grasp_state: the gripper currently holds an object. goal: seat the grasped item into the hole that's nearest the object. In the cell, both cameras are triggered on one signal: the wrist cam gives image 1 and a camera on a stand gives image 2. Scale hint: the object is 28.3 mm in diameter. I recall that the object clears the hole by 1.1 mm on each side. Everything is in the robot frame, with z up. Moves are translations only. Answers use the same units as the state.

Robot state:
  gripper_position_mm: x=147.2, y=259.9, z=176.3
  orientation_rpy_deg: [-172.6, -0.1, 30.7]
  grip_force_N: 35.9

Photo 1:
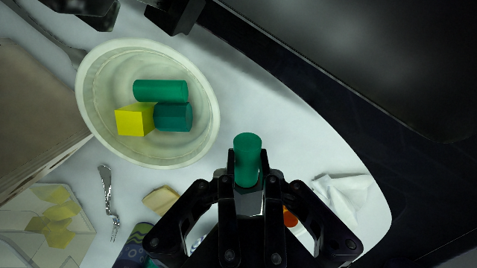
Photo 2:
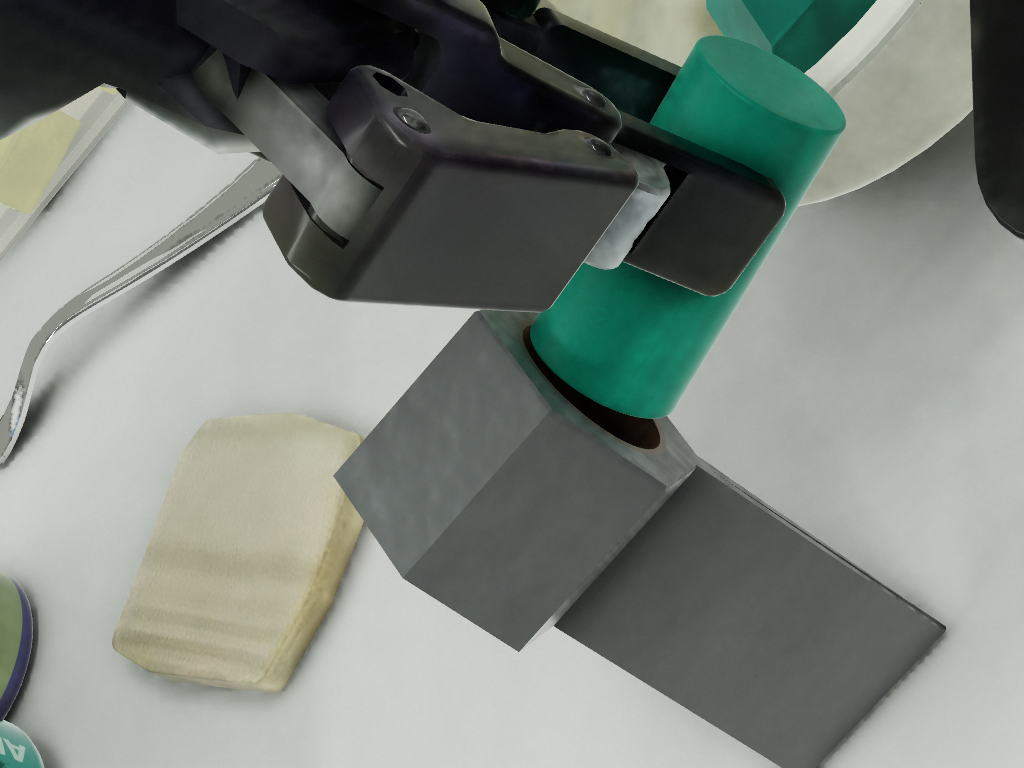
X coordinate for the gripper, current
147.2
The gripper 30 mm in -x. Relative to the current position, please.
x=-30.0, y=0.0, z=0.0
